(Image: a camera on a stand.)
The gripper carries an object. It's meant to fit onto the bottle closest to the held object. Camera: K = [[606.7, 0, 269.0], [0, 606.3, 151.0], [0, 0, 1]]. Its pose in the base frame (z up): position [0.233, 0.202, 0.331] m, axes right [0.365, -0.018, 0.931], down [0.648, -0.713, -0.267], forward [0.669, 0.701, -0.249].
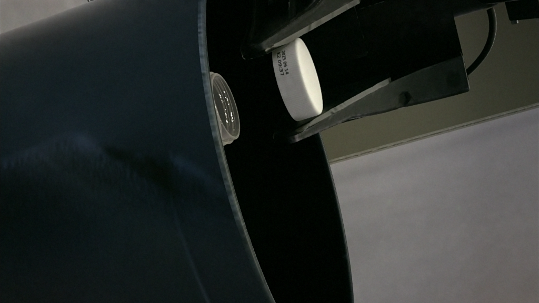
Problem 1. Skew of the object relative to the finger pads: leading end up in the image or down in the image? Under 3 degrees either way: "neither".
neither

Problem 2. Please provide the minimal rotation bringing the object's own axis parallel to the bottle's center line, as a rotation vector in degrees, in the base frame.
[-2, 1, 0]

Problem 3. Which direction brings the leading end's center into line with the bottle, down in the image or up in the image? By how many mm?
2.1 mm down

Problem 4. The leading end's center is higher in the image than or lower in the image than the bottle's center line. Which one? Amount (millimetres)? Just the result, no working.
2.1 mm higher

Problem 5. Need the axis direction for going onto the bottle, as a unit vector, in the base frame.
[0.00, 0.00, -1.00]

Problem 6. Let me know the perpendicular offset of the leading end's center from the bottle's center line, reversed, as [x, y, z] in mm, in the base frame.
[-1.1, -4.8, 0.0]

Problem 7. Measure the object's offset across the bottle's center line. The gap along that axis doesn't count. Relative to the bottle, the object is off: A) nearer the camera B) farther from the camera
B

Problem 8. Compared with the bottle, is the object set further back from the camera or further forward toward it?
Further back

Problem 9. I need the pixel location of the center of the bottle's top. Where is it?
(226, 106)

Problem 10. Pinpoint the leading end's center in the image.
(286, 82)

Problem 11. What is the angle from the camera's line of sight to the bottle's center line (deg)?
73

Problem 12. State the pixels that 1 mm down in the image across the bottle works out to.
2.0

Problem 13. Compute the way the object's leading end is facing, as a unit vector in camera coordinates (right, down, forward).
[-0.93, 0.25, 0.28]

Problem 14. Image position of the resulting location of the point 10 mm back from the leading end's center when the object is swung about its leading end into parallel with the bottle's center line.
(305, 76)

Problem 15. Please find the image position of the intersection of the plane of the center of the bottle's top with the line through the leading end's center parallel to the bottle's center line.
(227, 101)
